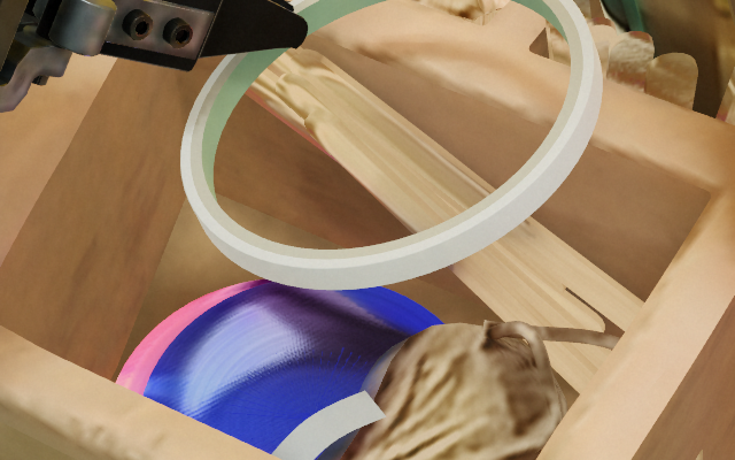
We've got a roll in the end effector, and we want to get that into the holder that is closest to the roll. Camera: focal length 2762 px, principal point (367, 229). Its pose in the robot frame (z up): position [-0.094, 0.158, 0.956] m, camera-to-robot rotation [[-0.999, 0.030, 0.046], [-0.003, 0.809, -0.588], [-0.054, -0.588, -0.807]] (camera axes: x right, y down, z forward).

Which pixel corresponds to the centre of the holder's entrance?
(327, 233)
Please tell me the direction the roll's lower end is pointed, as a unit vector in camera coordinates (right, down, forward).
[0.32, 0.66, 0.68]
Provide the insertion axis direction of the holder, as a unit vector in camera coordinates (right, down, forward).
[0.05, 0.59, 0.81]
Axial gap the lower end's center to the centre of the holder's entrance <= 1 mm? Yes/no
no
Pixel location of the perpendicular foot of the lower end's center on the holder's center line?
(318, 153)
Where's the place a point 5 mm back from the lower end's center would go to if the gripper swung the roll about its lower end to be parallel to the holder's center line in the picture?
(392, 110)
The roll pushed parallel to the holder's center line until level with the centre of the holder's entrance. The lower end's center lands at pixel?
(399, 206)
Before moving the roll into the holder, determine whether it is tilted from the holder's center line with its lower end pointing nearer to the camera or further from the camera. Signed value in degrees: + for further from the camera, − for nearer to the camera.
-9
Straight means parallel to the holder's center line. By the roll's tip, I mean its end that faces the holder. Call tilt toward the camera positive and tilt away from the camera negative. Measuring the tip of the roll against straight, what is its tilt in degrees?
+9°
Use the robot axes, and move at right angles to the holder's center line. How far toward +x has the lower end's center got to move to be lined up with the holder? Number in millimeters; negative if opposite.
14.7
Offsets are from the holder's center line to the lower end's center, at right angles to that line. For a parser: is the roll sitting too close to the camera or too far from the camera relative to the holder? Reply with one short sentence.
It is too far from the camera.
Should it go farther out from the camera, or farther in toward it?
Farther in toward the camera, 4.9 mm.
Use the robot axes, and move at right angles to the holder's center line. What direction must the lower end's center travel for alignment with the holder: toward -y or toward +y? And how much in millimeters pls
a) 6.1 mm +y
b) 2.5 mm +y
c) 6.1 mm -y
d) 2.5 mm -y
a
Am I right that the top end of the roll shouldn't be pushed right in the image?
No
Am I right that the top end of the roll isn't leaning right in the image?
Yes
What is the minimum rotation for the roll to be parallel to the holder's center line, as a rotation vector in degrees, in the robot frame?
[-8, -15, 0]
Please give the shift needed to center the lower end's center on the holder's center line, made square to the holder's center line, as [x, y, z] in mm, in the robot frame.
[14.7, 6.1, 0.0]
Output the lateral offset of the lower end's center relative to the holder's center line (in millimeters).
15.9 mm
